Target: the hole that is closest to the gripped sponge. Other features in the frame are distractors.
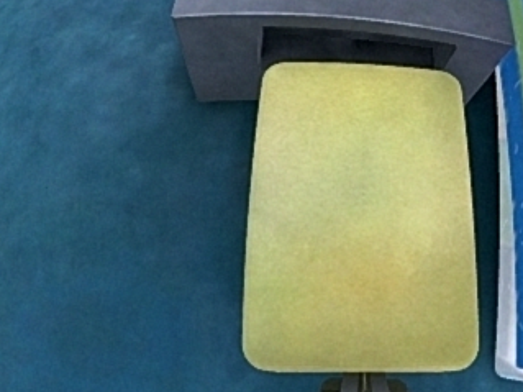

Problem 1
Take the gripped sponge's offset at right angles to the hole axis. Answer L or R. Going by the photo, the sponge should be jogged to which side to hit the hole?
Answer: L
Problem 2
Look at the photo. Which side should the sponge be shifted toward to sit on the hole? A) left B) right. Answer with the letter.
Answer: A
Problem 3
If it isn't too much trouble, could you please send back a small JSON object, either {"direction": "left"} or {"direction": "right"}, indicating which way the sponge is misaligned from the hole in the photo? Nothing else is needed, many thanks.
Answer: {"direction": "right"}
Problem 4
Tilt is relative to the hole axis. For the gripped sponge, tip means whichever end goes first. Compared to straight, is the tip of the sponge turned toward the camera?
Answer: No
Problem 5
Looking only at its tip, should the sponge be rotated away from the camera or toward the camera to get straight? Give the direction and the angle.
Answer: Toward the camera, 5°
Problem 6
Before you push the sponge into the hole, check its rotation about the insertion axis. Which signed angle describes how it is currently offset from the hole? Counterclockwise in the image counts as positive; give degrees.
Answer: +5°
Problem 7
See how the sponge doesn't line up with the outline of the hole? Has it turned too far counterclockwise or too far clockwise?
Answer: counterclockwise
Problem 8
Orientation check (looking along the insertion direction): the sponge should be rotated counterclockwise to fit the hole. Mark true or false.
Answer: False
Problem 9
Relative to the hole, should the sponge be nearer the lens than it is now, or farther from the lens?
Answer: Nearer
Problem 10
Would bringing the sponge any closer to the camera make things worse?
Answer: No
